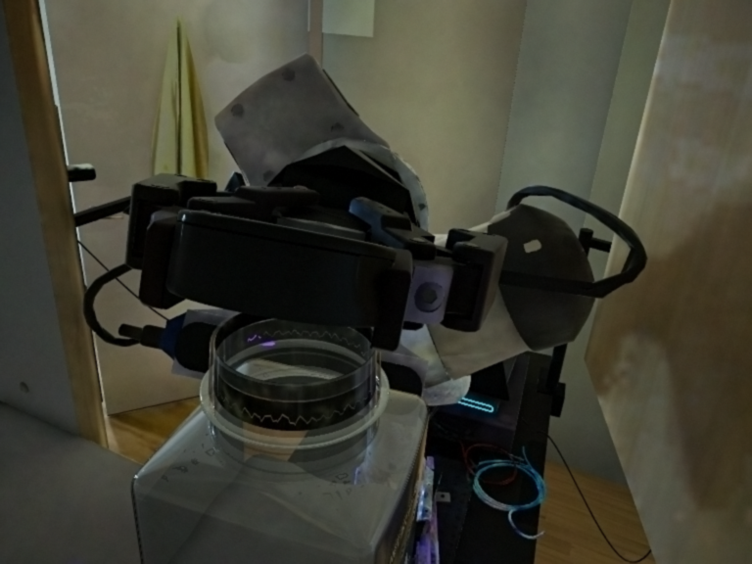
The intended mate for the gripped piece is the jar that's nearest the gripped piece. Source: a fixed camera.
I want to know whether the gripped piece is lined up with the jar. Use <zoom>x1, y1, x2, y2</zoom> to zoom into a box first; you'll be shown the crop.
<zoom>40, 170, 420, 550</zoom>
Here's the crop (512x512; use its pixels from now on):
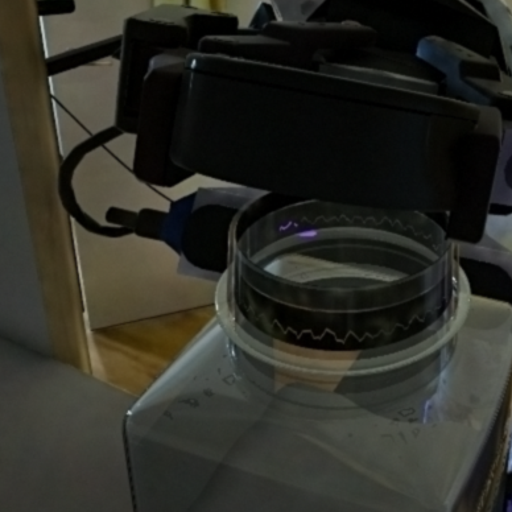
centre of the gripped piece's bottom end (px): (320, 180)
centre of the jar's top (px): (346, 225)
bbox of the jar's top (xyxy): [228, 174, 458, 291]
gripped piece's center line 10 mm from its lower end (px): (329, 128)
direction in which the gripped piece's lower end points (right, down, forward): [-0.18, 0.98, 0.05]
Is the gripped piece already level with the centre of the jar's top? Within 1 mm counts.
no
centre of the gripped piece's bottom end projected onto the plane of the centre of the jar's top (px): (320, 261)
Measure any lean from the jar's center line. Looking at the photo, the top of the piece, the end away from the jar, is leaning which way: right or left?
right
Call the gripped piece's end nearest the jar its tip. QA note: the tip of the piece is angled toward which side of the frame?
Left
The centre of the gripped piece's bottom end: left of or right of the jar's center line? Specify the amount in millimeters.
5.1 mm left
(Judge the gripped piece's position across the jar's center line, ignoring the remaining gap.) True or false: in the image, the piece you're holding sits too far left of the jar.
True
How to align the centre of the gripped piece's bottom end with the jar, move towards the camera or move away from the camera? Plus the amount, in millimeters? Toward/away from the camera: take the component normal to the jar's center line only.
13.7 mm away
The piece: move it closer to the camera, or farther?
Farther
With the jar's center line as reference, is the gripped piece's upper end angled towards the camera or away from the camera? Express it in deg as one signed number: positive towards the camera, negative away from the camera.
-21
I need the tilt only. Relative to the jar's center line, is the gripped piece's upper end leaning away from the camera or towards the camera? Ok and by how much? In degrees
21° away
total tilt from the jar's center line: 23°
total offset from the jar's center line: 14.6 mm
